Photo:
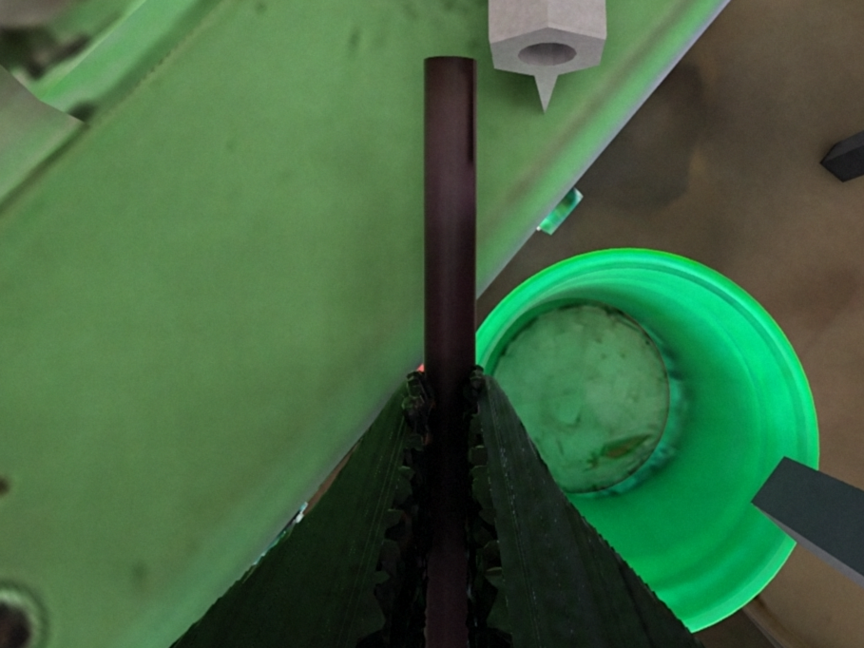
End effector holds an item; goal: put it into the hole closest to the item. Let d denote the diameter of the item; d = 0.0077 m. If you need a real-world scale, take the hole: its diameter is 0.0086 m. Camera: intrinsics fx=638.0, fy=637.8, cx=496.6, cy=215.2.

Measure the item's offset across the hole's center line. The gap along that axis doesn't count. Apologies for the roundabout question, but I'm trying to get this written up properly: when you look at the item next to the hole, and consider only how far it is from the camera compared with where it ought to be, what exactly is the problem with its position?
It's too close to the camera
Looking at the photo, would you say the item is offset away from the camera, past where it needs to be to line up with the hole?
No
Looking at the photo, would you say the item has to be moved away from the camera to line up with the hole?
Yes
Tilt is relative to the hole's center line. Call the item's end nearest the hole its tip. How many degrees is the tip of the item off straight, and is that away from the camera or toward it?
12°, toward the camera
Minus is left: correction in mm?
13.9 mm
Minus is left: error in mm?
-13.9 mm
